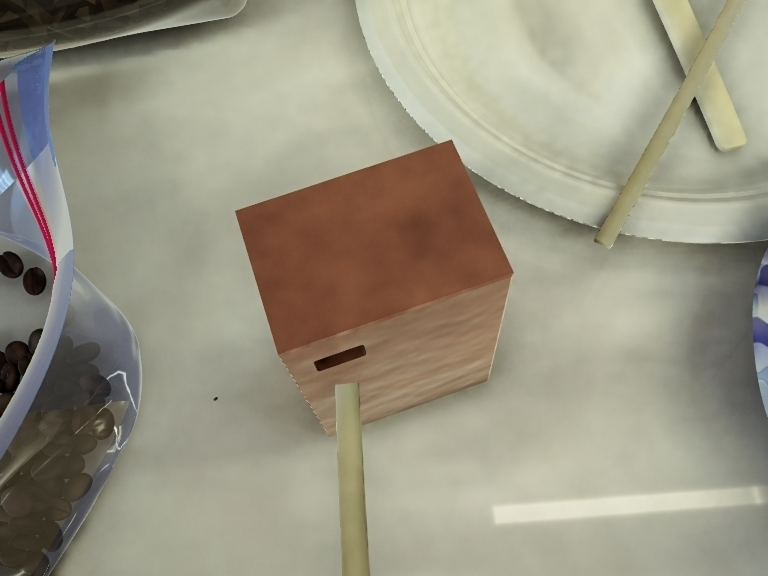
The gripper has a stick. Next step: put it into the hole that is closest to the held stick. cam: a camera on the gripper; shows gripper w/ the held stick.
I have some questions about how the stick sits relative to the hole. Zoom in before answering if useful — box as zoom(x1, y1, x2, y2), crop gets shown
zoom(240, 310, 420, 490)
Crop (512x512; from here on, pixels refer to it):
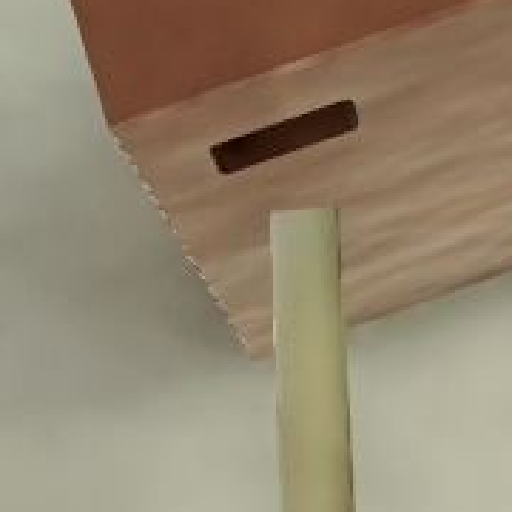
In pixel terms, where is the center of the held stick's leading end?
[304, 213]
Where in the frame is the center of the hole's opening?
[285, 137]
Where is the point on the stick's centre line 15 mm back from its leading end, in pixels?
[323, 398]
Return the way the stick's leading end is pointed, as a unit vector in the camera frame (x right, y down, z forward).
[-0.12, -0.83, 0.54]
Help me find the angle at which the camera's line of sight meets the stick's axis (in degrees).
64 deg
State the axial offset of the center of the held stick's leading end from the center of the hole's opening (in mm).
5.6 mm
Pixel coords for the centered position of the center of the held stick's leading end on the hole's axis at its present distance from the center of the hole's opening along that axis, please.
[307, 203]
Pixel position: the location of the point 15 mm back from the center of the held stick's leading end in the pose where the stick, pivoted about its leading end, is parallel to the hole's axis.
[366, 396]
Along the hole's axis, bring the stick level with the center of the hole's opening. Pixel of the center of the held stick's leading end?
[282, 148]
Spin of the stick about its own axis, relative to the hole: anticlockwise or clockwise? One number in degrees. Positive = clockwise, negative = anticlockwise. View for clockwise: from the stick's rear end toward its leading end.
1
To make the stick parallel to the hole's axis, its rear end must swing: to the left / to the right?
right
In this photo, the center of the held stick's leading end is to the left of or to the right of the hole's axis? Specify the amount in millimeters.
left, 0.5 mm
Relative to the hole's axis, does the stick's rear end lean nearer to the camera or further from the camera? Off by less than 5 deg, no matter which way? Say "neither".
nearer
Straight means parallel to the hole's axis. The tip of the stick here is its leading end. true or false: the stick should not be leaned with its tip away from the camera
true
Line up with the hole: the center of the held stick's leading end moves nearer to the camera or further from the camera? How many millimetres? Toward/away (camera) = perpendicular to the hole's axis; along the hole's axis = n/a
nearer, 2.2 mm
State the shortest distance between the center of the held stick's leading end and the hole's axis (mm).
2.2 mm
